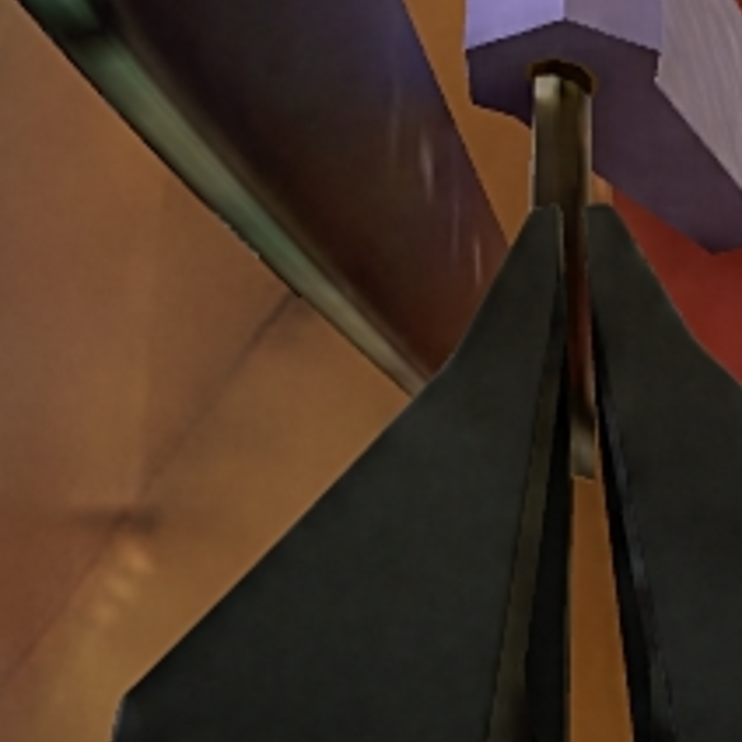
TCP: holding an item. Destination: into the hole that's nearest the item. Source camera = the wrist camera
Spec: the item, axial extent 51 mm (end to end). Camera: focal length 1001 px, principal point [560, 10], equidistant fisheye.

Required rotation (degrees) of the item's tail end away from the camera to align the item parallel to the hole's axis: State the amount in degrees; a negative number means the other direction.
2
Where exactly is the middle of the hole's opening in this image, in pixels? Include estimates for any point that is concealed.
[562, 79]
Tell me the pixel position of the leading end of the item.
[561, 89]
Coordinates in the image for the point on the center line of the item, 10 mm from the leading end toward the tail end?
[561, 156]
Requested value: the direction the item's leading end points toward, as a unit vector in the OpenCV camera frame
[0.00, -0.80, 0.60]
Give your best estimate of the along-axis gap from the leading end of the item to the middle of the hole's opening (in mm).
0.2
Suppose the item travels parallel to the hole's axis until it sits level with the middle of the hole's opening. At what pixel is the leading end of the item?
[561, 87]
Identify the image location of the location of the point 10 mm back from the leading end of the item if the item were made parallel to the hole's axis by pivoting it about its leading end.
[561, 158]
